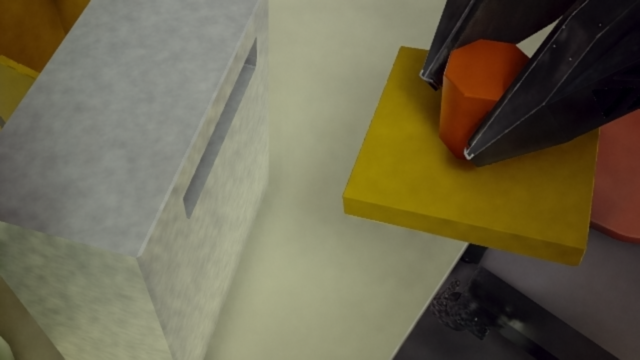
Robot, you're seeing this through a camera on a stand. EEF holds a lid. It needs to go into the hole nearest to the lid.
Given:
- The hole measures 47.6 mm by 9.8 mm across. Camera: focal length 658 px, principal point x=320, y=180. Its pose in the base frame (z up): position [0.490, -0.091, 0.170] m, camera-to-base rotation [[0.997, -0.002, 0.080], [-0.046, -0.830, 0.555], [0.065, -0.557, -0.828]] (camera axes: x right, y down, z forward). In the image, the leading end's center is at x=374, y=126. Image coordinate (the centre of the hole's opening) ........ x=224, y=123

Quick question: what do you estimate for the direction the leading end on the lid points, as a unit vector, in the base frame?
[-0.92, 0.36, -0.17]
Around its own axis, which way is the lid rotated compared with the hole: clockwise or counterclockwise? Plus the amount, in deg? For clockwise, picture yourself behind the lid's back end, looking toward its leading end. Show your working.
Across its leading end, its midline runs from x=342, y=207 to x=400, y=57
Matched to the hole, that would run from x=343, y=209 to x=400, y=55
So it's rolled about 1° clockwise
=> 1° clockwise
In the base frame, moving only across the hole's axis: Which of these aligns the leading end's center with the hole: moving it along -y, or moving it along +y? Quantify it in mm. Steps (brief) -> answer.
Move down in the image ≈ 7.4 mm, along [-0.23, -0.75, -0.62]
Move farther from the camera ≈ -2.2 mm, along [0.18, 0.59, -0.79]
y: 7.4 × -0.75 + -2.2 × 0.59 = -6.8 mm
=> 6.8 mm -y
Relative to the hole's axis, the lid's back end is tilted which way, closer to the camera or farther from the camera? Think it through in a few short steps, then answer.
If it were straight, the lid would be seen about 88° from end-on
It's seen about 78° from end-on
Its back end leans 88 - 78 = 10° closer to the camera, so its leading end points farther from the camera
=> Closer
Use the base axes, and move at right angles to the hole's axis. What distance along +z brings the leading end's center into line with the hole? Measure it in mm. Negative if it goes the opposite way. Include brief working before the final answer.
Move down in the image ≈ 7.4 mm, along [-0.23, -0.75, -0.62]
Move farther from the camera ≈ -2.2 mm, along [0.18, 0.59, -0.79]
z: 7.4 × -0.62 + -2.2 × -0.79 = -2.8 mm
=> -2.8
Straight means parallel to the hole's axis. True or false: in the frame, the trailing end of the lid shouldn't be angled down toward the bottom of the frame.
False
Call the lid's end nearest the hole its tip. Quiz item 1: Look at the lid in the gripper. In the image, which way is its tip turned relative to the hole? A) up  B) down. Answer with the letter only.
B
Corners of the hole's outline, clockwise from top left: x=256, y=35, x=257, y=64, x=187, y=223, x=182, y=198
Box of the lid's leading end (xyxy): [342, 45, 400, 214]
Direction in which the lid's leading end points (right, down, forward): [-0.94, -0.20, 0.27]
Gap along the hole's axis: 32.4 mm
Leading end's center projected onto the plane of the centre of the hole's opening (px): x=234, y=92
